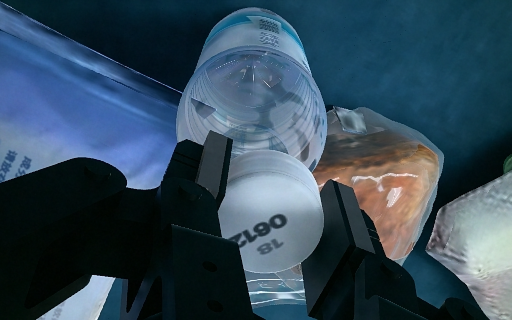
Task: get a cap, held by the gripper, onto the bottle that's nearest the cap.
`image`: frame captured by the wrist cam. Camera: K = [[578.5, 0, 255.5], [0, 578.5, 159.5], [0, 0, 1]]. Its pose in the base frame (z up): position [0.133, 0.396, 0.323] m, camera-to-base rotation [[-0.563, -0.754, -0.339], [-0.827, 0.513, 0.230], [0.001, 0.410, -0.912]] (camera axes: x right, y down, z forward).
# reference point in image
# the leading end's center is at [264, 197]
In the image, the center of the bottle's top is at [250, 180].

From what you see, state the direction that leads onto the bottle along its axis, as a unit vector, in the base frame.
[0.00, 0.00, -1.00]
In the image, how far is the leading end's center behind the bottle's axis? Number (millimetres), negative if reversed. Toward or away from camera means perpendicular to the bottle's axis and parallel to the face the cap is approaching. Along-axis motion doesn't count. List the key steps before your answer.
Leading end at [264, 197], bottle at [250, 180]
Gap along the axis ≈ 16.8 mm
Pushed straight on, it lands at [263, 171]
Its miss has a component of 9.0 px toward the viewer
Scale that way ≈ 2.91 px/mm
Offset = 9.0 / 2.91 = 3.1 mm
=> -3.1
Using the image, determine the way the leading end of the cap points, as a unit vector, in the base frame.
[0.00, -0.01, -1.00]
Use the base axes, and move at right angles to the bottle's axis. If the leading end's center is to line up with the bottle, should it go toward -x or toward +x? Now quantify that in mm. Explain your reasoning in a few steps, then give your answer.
Move to the right ≈ -4.2 mm, along [-0.56, -0.83, 0.00]
Move away from the viewer ≈ 3.1 mm, along [-0.83, 0.56, 0.00]
x: -4.2 × -0.56 + 3.1 × -0.83 = -0.2 mm
=> -x, 0.2 mm
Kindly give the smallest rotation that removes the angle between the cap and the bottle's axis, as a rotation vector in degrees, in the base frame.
[0, 0, 0]
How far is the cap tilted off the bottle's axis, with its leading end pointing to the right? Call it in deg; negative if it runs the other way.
0
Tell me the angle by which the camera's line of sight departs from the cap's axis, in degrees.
28°
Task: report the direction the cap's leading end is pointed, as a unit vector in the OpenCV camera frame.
[0.01, -0.41, 0.91]
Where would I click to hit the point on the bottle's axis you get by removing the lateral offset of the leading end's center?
[249, 207]
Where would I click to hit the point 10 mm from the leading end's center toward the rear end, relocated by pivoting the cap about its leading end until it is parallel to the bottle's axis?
[265, 215]
